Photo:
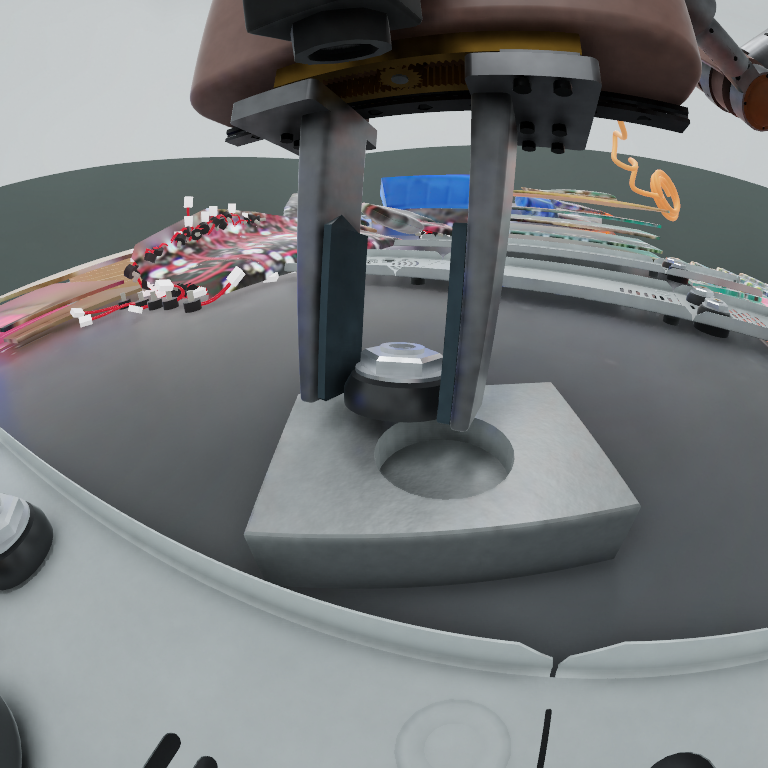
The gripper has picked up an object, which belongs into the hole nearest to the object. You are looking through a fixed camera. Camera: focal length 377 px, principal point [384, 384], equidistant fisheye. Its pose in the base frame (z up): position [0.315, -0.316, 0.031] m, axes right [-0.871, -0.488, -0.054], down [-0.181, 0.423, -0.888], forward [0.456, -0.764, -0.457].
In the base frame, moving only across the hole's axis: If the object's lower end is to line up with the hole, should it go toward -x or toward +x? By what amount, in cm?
-x, 1.67 cm
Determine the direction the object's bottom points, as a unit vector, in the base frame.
[-0.02, 0.21, -0.98]
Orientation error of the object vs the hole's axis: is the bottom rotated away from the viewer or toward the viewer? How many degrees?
toward, 11°
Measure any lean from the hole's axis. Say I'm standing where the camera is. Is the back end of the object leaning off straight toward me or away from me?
Away
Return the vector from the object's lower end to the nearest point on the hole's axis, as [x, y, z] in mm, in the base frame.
[-16.7, 9.5, 0.0]
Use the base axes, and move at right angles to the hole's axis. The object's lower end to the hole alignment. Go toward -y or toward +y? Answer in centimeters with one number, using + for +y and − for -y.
+0.95
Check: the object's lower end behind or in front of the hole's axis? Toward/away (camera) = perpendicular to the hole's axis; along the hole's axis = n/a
behind
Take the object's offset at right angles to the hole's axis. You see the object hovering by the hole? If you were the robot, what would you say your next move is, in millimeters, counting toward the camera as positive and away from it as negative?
+15.6 mm
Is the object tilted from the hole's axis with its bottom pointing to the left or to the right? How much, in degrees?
left, 4°
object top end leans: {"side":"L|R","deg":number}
{"side":"R","deg":4}
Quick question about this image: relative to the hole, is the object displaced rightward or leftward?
It's displaced leftward.
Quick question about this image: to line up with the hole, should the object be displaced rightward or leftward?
It should be displaced rightward.
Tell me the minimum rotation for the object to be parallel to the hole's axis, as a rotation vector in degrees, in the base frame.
[-12, -1, 0]
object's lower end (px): [399, 401]
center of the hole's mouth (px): [444, 449]
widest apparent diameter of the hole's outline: 140 px
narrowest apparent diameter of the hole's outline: 86 px
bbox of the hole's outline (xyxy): [374, 412, 514, 499]
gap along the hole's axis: 0.43 cm
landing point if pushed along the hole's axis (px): [400, 415]
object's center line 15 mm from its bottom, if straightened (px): [397, 349]
